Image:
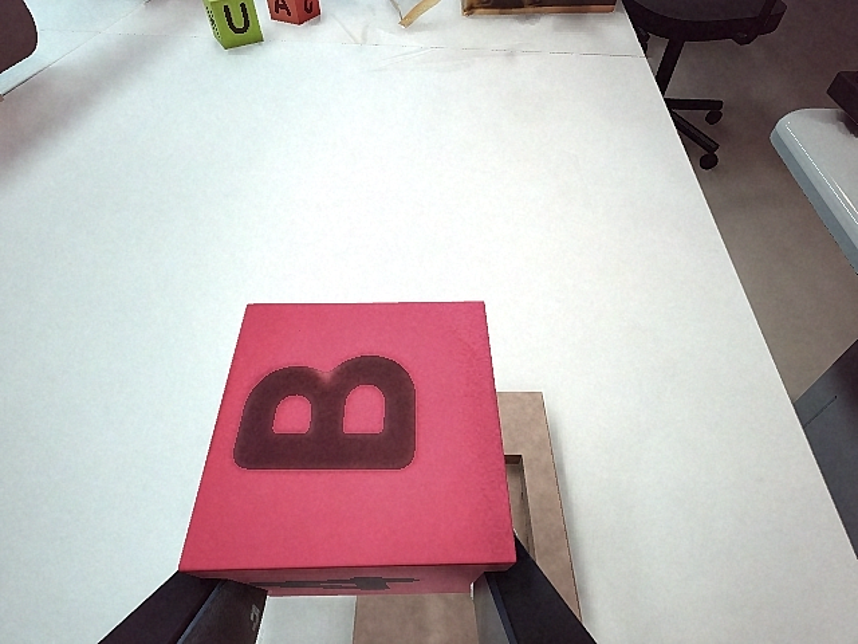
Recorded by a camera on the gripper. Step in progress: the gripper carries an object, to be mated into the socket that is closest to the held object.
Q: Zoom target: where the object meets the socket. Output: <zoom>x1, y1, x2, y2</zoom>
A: <zoom>140, 160, 620, 640</zoom>
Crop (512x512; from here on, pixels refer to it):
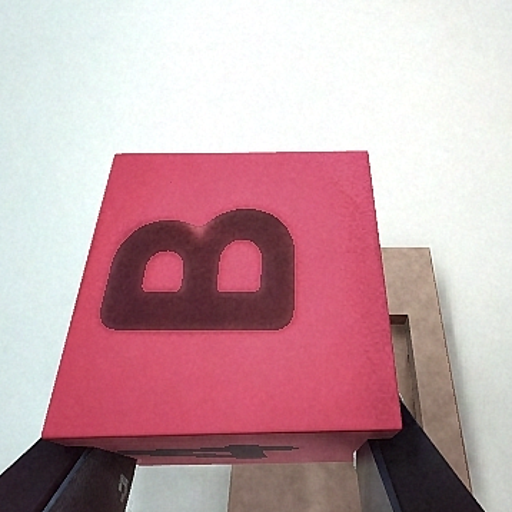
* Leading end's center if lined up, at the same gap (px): (363, 294)
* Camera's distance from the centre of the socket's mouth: 21.2 cm
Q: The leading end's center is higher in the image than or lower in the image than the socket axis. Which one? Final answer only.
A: Lower
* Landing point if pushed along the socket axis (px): (275, 421)
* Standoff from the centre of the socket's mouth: 79.3 mm
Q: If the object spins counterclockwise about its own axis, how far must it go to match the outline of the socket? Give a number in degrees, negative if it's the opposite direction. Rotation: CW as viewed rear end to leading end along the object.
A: -1
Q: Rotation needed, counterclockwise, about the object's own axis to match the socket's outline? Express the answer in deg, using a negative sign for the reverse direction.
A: -1
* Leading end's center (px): (257, 349)
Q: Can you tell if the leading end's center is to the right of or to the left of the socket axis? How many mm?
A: Left, 28.1 mm
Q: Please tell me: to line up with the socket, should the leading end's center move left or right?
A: Right
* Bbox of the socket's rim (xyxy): [274, 314, 427, 460]
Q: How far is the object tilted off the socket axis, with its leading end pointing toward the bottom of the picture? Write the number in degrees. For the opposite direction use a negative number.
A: -4
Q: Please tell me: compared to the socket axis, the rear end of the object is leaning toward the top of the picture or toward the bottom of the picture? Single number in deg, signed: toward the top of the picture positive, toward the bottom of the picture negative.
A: -4
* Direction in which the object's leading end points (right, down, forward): [-0.01, 0.58, 0.82]
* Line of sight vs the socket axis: 16°
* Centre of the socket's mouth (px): (347, 380)
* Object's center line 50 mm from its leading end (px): (233, 266)
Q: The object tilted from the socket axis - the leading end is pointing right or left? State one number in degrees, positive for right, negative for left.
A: -1
